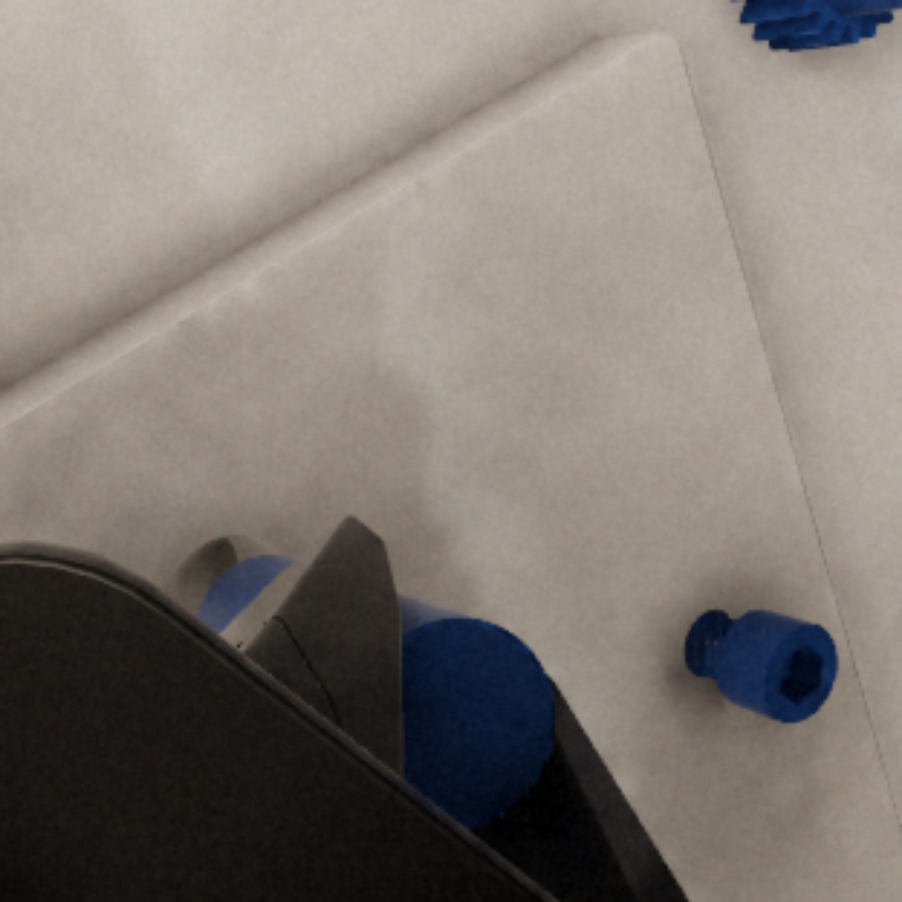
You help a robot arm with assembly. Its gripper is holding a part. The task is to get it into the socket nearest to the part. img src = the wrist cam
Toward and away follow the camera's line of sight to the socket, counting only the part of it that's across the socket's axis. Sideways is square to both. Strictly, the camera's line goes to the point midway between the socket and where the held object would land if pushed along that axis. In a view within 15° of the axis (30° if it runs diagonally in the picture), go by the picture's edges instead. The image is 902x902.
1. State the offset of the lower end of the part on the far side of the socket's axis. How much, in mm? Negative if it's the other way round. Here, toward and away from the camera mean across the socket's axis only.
0.2
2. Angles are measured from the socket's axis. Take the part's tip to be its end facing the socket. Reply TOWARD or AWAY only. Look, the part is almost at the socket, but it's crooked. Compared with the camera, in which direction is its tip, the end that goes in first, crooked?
AWAY
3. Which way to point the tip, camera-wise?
Toward the camera.
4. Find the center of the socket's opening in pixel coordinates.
(232, 611)
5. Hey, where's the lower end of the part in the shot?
(267, 630)
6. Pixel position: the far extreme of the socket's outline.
(290, 639)
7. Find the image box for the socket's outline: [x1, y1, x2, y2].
[163, 536, 299, 685]
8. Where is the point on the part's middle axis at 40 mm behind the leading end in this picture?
(410, 702)
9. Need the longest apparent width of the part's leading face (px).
152 px
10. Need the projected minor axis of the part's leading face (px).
144 px
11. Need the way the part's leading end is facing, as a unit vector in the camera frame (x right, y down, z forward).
[-0.21, -0.09, 0.97]
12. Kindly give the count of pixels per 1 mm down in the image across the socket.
9.1
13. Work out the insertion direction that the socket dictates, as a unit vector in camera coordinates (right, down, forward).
[-0.43, -0.19, 0.88]
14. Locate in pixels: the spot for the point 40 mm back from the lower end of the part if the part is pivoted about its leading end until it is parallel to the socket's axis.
(513, 748)
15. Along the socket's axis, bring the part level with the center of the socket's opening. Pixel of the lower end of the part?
(233, 613)
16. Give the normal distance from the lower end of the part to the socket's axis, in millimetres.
0.3 mm
